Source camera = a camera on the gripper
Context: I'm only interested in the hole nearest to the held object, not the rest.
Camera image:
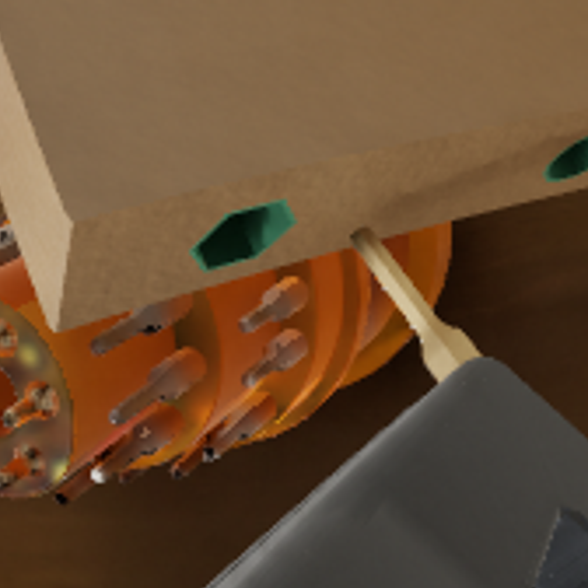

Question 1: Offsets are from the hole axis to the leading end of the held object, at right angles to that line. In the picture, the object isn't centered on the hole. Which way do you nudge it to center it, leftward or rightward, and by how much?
Leftward, 7.4 mm
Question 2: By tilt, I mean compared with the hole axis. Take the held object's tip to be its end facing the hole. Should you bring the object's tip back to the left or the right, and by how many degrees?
The right, 9°
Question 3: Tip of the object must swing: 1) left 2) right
2
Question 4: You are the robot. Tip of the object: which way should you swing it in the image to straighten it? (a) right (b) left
a
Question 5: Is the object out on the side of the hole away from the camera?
Yes
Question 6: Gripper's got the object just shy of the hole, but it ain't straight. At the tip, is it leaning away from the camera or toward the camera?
Toward
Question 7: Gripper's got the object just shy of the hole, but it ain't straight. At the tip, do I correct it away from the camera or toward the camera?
Away
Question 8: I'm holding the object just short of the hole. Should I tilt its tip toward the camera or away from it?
Away from the camera.
